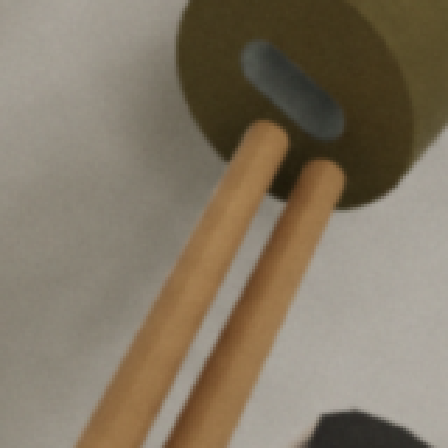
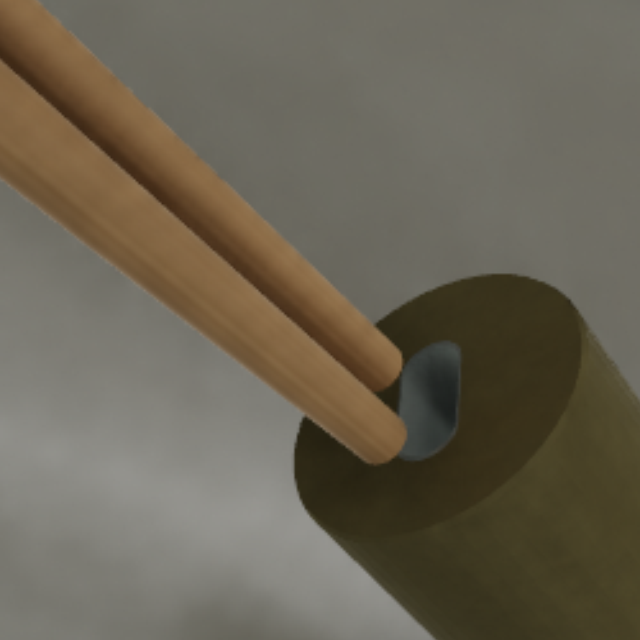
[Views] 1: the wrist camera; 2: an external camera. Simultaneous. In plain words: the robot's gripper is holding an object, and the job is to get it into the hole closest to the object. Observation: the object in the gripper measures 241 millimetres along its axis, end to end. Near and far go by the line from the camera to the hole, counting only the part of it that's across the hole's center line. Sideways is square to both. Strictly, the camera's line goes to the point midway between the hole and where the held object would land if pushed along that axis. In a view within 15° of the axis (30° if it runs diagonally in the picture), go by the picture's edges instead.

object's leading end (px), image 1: (299, 151)
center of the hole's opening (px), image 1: (291, 90)
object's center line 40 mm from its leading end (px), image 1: (162, 426)
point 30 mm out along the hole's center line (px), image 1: (141, 242)
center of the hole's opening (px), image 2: (428, 399)
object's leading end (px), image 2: (386, 408)
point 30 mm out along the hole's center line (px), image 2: (236, 173)
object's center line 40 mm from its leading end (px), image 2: (83, 145)
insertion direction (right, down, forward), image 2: [0.60, 0.58, 0.55]
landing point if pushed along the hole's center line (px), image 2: (417, 443)
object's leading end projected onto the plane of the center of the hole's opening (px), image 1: (323, 126)
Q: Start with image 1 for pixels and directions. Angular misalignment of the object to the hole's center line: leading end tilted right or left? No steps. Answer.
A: left
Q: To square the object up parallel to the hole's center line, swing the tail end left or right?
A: left
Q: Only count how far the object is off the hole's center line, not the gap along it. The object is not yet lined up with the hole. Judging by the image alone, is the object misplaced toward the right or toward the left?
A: Toward the right
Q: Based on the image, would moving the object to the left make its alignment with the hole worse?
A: No
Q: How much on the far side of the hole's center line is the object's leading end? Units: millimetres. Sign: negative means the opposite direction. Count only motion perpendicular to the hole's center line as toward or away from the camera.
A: +0.4
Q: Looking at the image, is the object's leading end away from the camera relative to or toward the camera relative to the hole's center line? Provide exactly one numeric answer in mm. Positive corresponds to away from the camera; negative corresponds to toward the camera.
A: +0.4
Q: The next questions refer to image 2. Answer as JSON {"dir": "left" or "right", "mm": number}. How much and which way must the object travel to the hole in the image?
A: {"dir": "right", "mm": 3.4}
